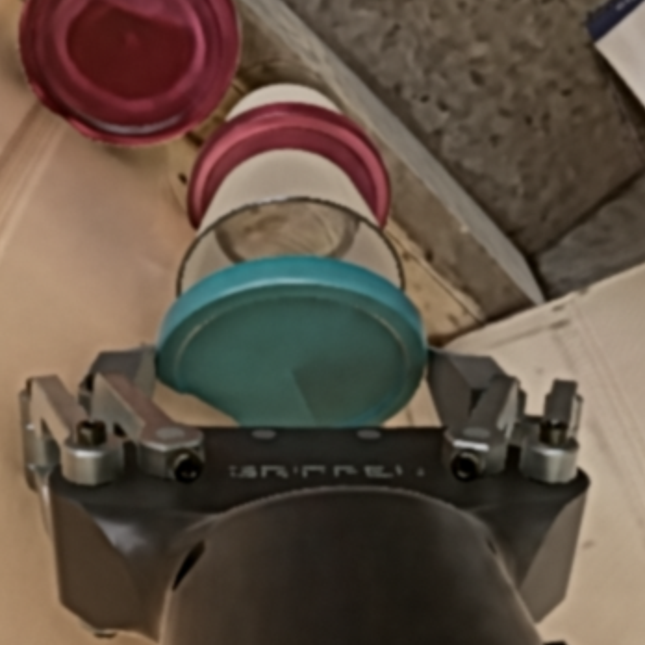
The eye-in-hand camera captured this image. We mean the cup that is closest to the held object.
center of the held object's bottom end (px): [290, 354]
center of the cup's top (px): [291, 298]
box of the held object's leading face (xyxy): [155, 256, 425, 429]
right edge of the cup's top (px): [406, 292]
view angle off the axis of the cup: 37°
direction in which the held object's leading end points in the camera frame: [0.00, -0.67, 0.75]
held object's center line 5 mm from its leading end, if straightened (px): [291, 365]
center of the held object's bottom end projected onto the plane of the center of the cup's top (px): [288, 296]

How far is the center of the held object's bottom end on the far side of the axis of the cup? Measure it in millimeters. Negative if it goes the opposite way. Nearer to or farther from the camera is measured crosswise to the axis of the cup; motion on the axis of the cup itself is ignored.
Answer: -1

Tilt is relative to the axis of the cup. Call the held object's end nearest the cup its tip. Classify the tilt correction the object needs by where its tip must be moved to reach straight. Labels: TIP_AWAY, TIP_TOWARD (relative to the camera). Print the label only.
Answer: TIP_AWAY

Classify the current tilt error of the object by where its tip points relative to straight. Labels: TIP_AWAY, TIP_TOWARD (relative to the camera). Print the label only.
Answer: TIP_TOWARD
